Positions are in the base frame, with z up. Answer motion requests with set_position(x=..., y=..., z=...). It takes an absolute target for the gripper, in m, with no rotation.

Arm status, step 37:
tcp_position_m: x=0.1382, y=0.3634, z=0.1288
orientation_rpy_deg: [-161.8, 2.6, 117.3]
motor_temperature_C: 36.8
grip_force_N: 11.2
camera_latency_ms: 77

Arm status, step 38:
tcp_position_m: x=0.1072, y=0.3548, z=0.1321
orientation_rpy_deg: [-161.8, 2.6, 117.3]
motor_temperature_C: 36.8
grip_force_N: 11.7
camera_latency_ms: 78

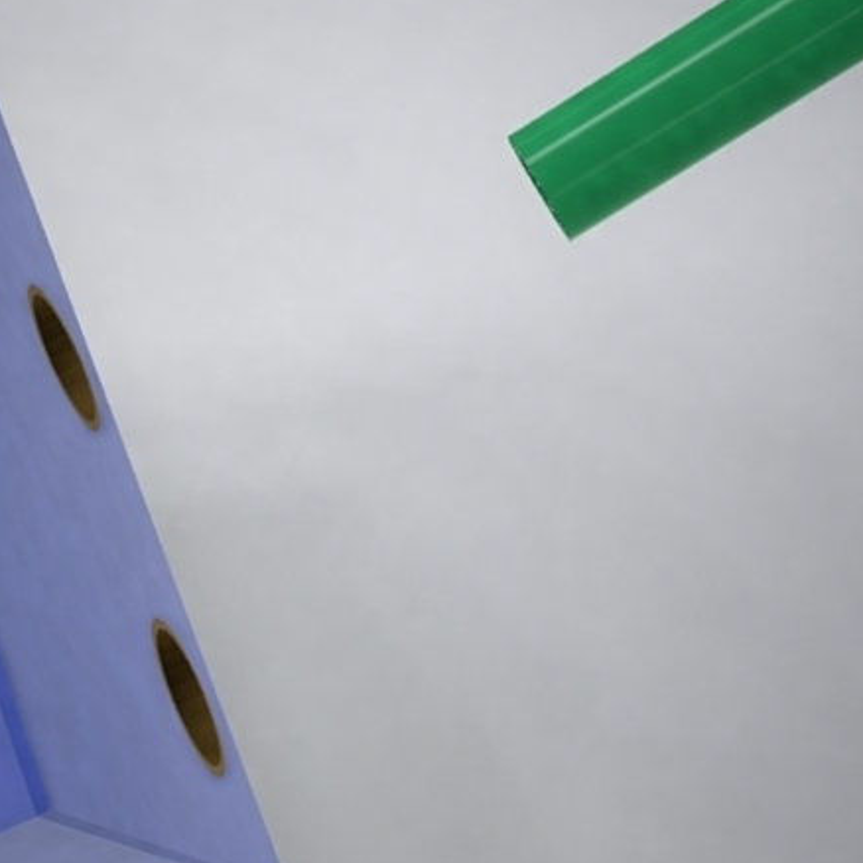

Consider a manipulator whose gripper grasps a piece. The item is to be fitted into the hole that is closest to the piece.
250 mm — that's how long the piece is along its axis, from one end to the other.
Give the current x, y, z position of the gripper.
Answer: x=0.1072, y=0.3548, z=0.1321
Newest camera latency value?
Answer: 78 ms
